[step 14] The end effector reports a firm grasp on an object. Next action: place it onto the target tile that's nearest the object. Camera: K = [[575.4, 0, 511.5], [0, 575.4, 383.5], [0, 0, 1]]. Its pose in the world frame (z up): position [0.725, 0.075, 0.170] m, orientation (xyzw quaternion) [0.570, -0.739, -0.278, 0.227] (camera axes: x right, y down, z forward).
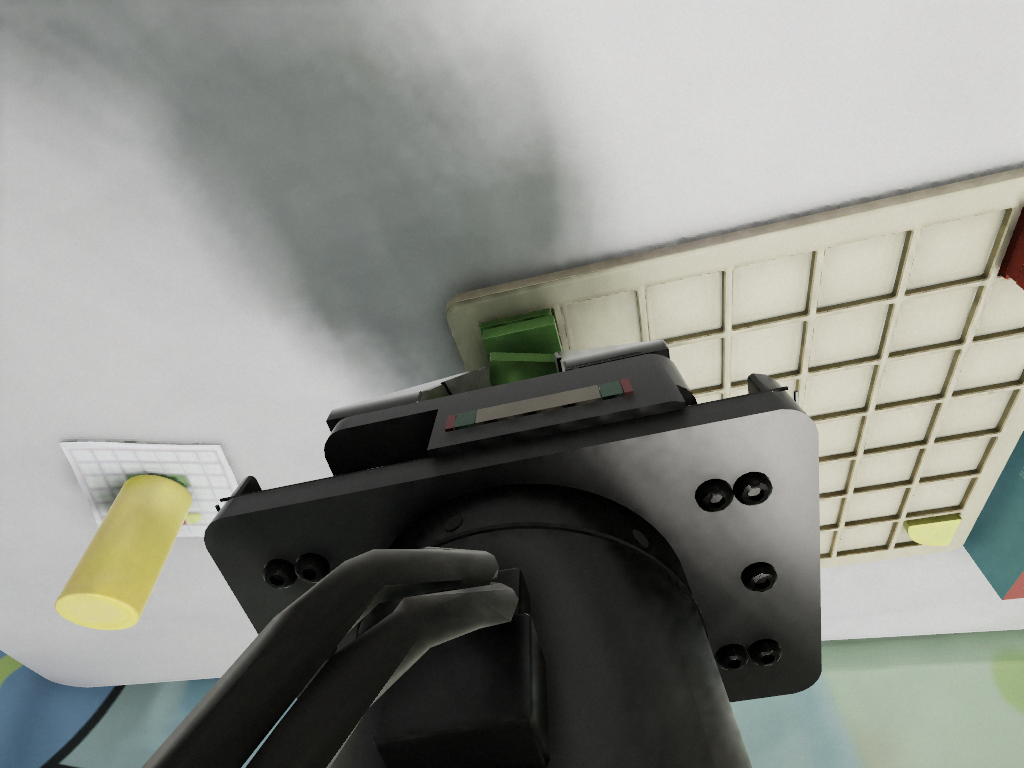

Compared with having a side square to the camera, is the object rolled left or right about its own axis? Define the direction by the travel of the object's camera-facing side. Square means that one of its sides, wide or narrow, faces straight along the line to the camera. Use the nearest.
Right
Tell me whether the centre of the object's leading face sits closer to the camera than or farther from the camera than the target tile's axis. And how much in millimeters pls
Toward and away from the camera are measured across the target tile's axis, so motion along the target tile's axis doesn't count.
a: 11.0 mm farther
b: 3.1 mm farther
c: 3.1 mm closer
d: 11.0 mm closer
b
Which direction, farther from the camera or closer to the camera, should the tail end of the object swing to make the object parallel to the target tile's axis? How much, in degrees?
9 degrees farther
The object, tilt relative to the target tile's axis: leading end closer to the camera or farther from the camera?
Farther
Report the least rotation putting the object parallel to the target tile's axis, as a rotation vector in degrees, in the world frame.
[-2, -9, 0]
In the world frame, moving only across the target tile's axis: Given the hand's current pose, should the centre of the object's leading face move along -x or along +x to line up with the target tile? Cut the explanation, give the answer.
+x
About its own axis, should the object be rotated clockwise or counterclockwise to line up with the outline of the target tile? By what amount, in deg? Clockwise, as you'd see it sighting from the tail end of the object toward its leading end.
17 degrees counterclockwise
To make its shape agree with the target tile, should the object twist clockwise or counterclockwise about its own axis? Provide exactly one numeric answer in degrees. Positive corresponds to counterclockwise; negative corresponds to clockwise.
17
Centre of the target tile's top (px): (526, 359)
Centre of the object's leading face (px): (526, 384)
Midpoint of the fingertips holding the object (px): (526, 378)
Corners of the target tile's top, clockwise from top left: (481, 339), (554, 323), (568, 378), (501, 391)
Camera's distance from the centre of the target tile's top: 20.2 cm
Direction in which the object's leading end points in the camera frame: [-0.01, -0.54, 0.84]
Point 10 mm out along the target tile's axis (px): (527, 378)
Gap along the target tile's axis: 9.7 mm
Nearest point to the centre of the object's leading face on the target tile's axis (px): (527, 377)
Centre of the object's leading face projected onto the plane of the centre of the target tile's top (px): (525, 366)
